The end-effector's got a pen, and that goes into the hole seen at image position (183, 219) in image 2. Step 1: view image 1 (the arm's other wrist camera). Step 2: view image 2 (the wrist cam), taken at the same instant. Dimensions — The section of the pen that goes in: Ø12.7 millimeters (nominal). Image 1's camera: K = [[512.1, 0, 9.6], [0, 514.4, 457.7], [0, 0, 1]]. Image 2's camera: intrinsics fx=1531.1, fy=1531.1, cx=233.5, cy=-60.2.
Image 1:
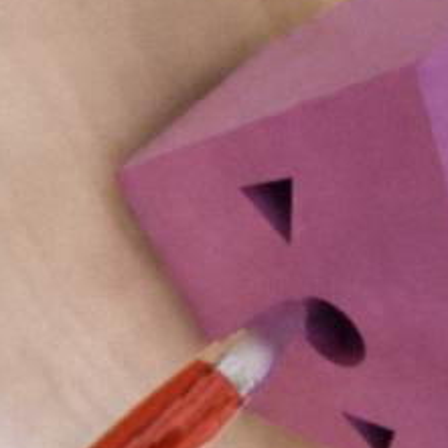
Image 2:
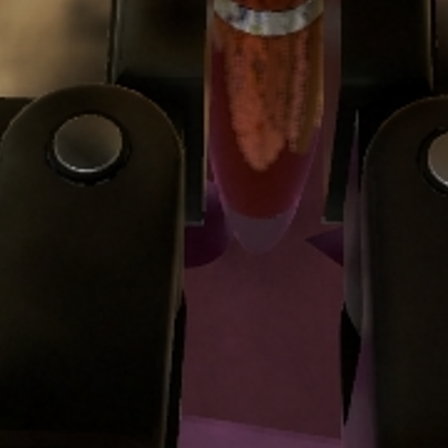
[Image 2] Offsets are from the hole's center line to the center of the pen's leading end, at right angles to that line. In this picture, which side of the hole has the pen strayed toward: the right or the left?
It has strayed toward the right.
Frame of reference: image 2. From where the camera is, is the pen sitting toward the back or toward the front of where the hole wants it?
front
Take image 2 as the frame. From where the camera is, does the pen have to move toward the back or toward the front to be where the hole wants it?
back
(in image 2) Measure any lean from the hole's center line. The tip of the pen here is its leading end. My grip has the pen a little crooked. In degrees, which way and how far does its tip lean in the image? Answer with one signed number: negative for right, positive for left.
-6°
